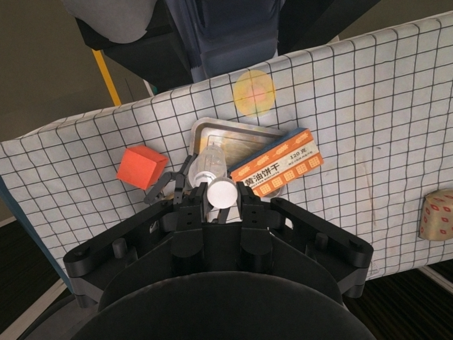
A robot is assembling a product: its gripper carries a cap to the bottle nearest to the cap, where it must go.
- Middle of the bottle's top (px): (203, 186)
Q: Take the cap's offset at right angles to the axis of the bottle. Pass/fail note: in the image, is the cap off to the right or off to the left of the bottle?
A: Off to the right
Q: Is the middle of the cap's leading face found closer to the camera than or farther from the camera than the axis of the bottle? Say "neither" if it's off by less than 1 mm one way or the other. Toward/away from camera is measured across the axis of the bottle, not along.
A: Closer
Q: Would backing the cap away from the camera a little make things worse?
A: No
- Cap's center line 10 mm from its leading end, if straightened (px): (222, 194)
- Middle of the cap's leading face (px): (222, 190)
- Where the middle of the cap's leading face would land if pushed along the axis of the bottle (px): (222, 183)
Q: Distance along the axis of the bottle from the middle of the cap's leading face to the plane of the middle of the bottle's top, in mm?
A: Can't tell exactly from this far: about 12 to 31 mm. A closer look would help.
